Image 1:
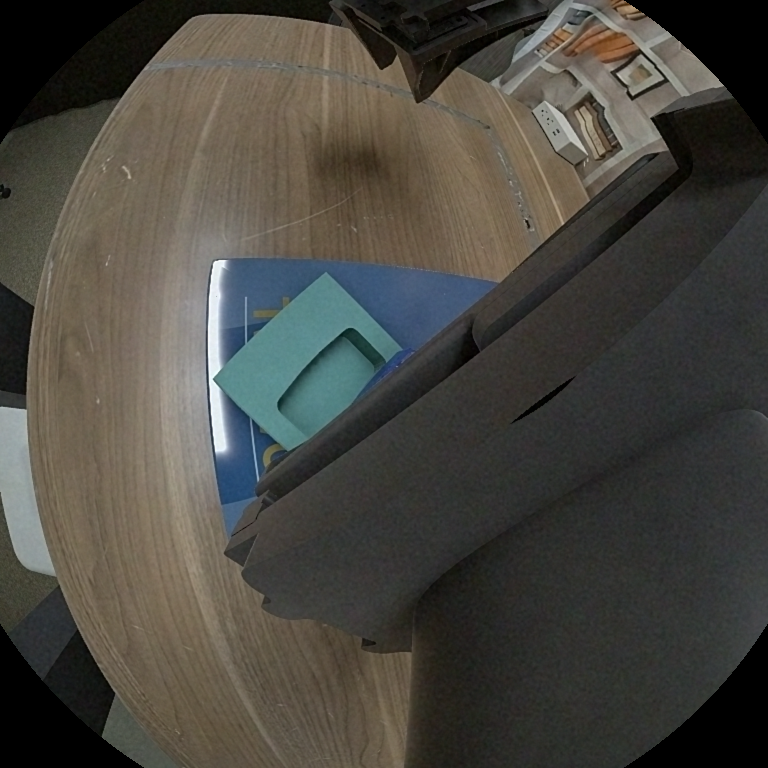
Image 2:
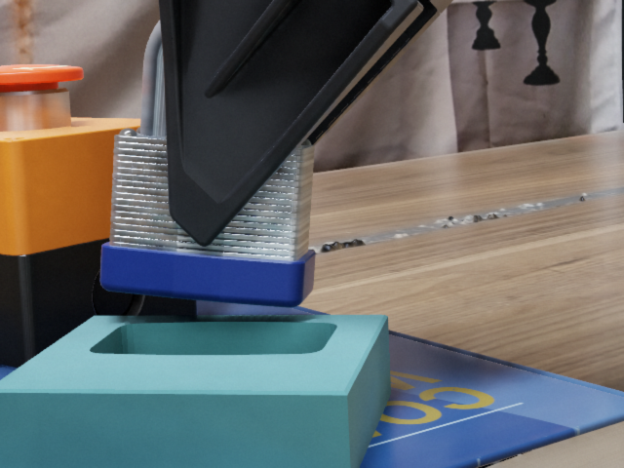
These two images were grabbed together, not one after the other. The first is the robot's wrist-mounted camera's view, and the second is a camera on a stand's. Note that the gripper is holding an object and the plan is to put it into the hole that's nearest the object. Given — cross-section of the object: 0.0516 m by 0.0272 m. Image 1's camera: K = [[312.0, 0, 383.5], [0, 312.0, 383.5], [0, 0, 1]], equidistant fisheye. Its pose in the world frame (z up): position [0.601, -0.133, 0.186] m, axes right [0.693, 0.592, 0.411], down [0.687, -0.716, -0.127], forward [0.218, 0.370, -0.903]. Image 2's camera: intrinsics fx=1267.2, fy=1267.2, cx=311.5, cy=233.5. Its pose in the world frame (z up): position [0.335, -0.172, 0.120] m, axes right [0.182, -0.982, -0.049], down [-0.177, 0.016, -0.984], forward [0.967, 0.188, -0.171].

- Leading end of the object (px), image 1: [384, 404]
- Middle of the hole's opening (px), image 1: [334, 383]
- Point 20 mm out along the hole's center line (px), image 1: [347, 376]
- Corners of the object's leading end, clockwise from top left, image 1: [397, 346], [432, 382], [371, 462], [329, 427]
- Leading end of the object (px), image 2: [208, 292]
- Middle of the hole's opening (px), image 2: [215, 337]
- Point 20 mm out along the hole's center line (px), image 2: [210, 254]
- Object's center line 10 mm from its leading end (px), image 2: [210, 254]
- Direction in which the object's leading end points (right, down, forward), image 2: [-0.06, 0.99, 0.13]
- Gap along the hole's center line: 5 mm
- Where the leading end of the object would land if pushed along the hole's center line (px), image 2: [209, 313]
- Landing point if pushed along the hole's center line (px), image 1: [380, 404]

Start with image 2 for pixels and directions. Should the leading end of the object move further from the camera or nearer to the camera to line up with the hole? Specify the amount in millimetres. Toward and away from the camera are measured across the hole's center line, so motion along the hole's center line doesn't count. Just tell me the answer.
Nearer, 25 mm

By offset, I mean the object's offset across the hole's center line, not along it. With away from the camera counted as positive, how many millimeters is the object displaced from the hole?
25 mm

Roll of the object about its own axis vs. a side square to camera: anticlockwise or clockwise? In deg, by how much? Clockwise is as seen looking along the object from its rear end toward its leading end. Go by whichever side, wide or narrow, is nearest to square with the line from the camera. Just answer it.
Clockwise, 13°

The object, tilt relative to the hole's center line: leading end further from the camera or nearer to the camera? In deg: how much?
Nearer, 2°

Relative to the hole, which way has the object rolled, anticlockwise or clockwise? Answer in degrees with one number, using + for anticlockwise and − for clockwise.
2

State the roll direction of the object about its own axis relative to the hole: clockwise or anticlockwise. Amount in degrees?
Anticlockwise, 2°

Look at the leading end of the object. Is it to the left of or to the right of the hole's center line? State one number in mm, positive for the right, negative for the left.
-1

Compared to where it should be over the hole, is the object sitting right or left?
left

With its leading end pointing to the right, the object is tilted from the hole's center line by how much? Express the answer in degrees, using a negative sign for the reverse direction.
-7

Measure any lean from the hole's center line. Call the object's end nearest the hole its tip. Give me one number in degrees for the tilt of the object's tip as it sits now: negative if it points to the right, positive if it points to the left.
+7°
